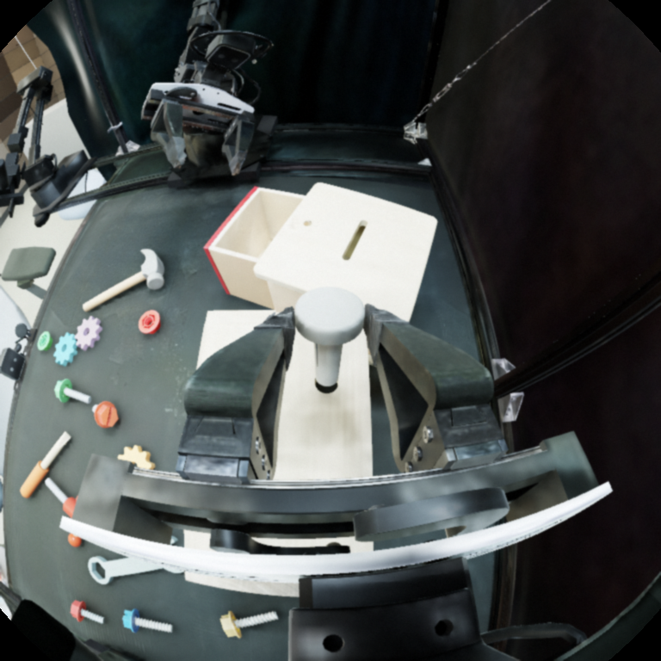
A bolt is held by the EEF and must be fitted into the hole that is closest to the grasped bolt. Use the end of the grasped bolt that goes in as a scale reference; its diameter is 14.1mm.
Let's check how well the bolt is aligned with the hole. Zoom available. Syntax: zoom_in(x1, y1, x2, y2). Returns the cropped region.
zoom_in(260, 310, 390, 440)
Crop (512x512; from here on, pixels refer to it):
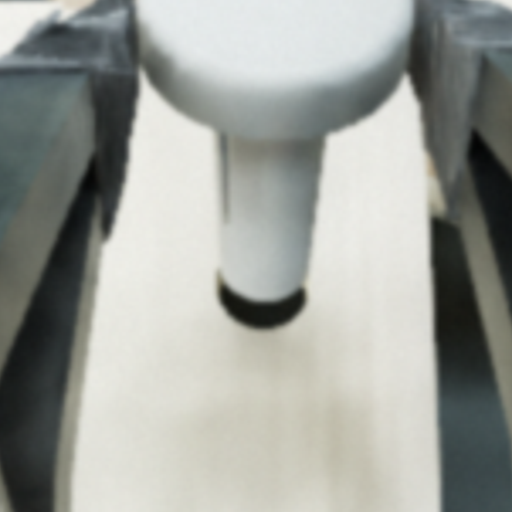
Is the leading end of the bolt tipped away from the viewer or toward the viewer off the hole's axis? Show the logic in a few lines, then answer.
Leading end at (264, 266)
50 mm back along its center line: (274, 19)
If it were straight, that would be at (267, 139)
The difference has a component of 131.8 px away from the viewer
At about 7.56 px/mm, that's 131.8 / 7.56 = 17.4 mm
Its tail end leans asin(17.4 / 50) = 20° that way, so its leading end points toward the viewer
Answer: toward
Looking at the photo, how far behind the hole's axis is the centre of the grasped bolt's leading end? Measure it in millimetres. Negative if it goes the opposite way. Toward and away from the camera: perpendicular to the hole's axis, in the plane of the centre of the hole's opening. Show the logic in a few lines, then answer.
Leading end at (264, 266), hole at (263, 283)
Gap along the axis ≈ 23.5 mm
Pushed straight in, it lands at (263, 305)
Its miss has a component of 22.0 px toward the viewer
Scale that way ≈ 5.53 px/mm
Offset = 22.0 / 5.53 = 4.0 mm
Answer: -4.0
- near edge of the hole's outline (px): (261, 329)
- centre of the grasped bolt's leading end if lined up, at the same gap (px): (264, 242)
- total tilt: 20°
